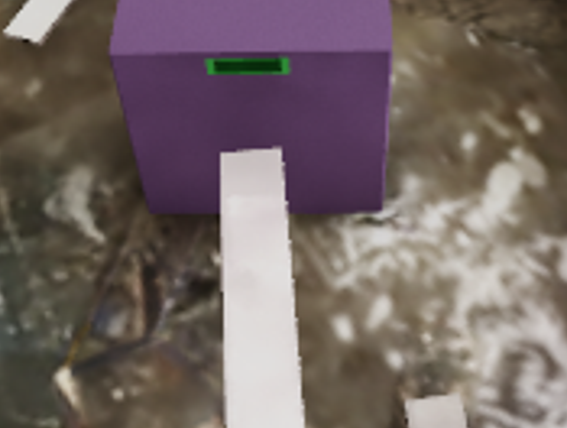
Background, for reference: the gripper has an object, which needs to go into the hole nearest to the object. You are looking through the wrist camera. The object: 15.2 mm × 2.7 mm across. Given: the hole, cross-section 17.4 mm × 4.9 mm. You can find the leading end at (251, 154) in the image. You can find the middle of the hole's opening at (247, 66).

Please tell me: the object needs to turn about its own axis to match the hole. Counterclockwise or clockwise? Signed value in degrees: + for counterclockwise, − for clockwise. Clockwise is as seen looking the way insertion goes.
-2
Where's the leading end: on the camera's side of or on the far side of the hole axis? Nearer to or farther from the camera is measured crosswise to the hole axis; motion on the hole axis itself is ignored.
Far side
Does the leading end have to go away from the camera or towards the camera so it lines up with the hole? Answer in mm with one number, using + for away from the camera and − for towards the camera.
-8.6
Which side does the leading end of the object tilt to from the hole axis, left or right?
Left
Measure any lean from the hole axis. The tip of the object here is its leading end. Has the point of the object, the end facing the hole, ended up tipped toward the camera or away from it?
Away from it
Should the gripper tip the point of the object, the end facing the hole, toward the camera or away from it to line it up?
Toward the camera
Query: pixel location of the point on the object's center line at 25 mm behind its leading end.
(254, 228)
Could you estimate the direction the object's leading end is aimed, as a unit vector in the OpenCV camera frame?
[-0.04, -0.67, 0.74]
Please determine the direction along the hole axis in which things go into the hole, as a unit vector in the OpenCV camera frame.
[0.04, -0.78, 0.63]
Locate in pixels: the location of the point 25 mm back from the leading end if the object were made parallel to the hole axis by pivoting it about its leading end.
(246, 237)
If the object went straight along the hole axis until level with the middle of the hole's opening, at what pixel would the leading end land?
(254, 89)
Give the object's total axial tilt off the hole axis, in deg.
10°
